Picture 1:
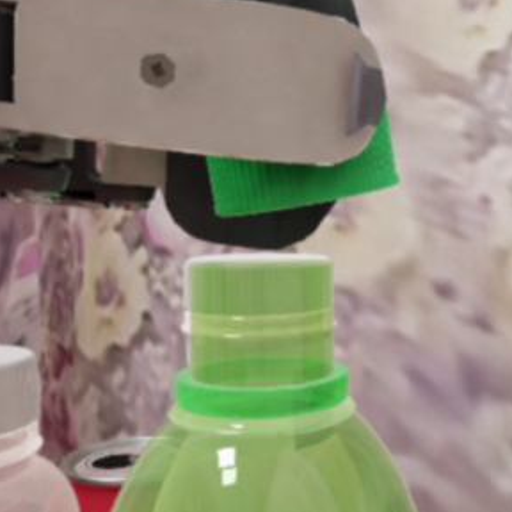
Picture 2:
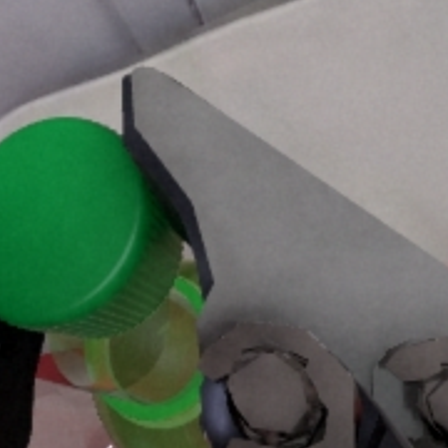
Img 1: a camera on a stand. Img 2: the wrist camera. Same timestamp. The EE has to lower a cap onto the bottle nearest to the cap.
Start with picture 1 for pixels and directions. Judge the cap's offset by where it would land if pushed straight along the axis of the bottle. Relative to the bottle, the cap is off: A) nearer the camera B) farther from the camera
A
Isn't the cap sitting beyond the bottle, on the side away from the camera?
No
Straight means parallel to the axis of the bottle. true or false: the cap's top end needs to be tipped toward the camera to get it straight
false
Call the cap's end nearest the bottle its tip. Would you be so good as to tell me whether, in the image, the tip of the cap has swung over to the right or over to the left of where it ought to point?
It has swung 10.0° over to the right.
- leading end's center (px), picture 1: (309, 199)
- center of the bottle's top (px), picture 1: (263, 371)
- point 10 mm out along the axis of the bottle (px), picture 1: (262, 315)
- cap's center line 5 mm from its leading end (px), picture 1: (304, 170)
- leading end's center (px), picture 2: (95, 244)
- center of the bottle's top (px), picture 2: (144, 339)
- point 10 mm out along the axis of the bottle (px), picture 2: (125, 328)
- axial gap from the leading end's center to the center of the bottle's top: 30.4 mm
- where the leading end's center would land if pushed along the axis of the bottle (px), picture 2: (158, 292)
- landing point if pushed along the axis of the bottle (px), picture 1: (310, 377)
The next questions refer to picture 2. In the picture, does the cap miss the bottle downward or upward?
It misses upward in the picture.
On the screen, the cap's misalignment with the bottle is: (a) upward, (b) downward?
(a) upward
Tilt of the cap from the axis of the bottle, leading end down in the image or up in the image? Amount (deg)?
up, 8.8 deg
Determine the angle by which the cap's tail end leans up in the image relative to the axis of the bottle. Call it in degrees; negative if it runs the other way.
-8.8
